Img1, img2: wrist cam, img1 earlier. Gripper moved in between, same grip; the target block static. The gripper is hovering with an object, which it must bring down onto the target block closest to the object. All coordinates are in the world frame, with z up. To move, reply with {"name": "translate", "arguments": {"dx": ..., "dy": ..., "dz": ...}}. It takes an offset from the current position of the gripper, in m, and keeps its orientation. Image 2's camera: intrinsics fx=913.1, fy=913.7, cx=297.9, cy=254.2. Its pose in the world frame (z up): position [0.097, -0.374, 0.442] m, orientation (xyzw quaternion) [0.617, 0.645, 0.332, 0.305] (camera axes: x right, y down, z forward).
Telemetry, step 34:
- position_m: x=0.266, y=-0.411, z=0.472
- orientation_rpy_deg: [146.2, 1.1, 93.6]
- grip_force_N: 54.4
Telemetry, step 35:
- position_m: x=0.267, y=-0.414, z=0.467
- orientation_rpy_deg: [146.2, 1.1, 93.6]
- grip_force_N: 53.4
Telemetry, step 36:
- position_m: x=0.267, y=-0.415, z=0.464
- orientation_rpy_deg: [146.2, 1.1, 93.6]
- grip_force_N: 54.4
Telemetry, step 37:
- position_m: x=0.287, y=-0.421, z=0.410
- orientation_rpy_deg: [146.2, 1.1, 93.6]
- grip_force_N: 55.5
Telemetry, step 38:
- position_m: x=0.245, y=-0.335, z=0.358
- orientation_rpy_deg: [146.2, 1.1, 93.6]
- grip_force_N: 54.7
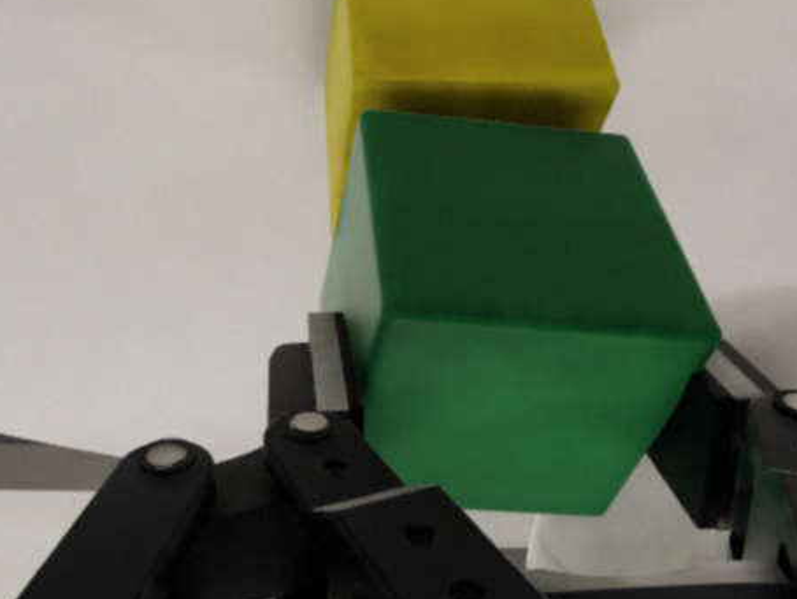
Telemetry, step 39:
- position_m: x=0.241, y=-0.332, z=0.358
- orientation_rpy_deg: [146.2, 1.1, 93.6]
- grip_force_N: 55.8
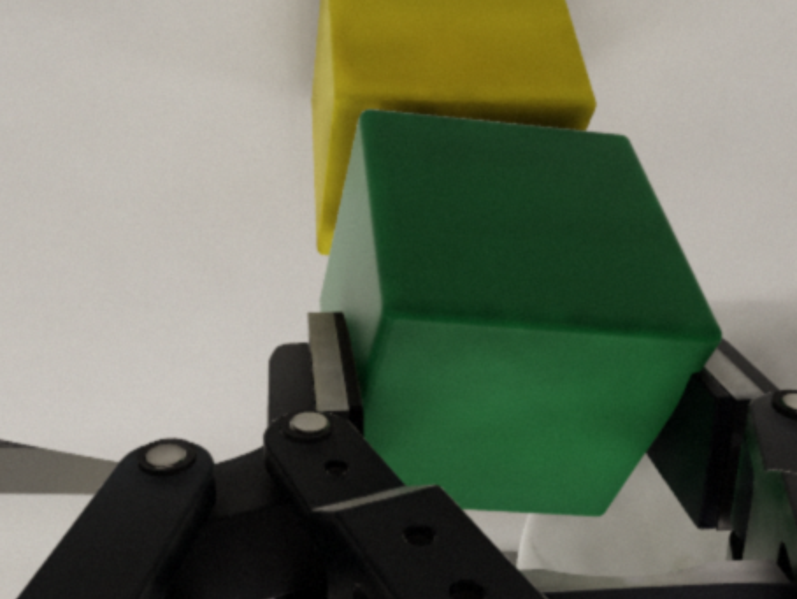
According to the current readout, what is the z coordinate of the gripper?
0.358

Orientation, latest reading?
[146.2, 1.1, 93.6]

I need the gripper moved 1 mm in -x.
{"name": "translate", "arguments": {"dx": -0.001, "dy": 0.000, "dz": 0.000}}

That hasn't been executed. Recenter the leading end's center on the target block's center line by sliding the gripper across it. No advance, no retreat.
{"name": "translate", "arguments": {"dx": 0.001, "dy": -0.002, "dz": 0.000}}
